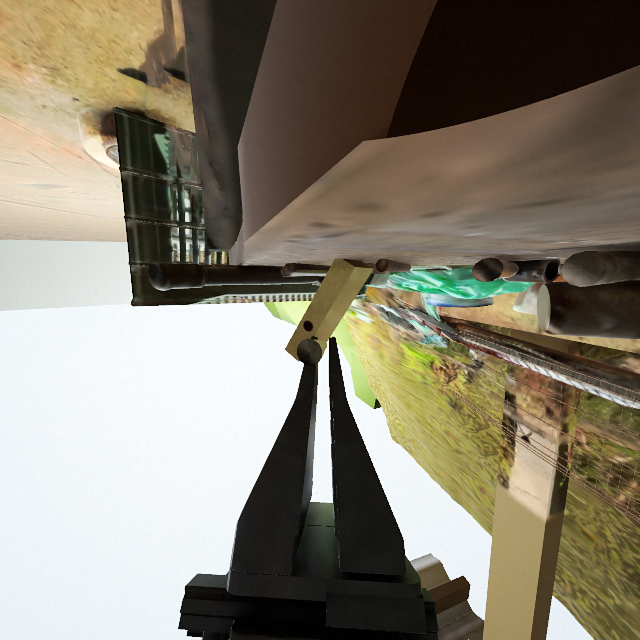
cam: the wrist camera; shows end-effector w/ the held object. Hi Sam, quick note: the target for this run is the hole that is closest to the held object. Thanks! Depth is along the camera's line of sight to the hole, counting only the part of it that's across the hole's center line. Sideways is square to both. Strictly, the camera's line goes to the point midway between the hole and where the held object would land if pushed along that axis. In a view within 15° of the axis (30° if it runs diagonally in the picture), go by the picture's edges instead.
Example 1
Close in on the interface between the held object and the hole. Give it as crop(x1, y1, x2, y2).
crop(260, 300, 380, 420)
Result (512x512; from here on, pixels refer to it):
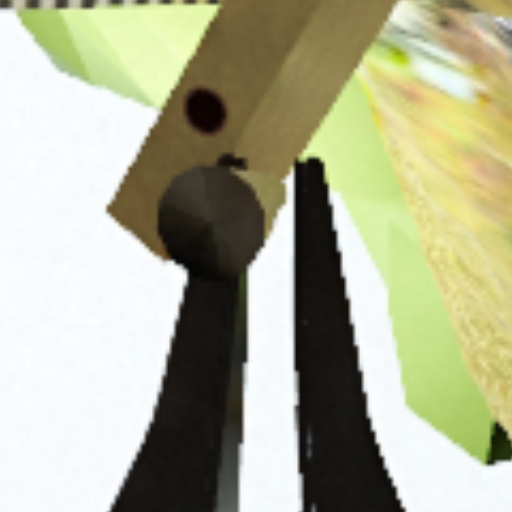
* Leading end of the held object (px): (267, 193)
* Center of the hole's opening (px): (205, 110)
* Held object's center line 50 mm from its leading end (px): (248, 203)
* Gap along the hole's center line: 11.2 mm
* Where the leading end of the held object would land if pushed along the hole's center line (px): (301, 174)

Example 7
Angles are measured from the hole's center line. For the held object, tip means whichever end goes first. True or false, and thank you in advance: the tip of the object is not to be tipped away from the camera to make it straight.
True

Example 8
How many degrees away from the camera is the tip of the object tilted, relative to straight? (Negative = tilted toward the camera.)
28°

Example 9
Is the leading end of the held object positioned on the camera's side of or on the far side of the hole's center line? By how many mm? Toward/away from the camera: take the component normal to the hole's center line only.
Camera's side, 10.1 mm

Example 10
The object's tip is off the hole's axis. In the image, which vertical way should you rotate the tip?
Up

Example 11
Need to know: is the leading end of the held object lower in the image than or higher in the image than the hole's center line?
Lower

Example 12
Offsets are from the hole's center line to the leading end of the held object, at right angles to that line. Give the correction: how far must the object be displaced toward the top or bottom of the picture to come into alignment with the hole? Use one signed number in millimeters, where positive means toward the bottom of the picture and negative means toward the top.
-14.2 mm
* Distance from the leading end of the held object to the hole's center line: 17.4 mm
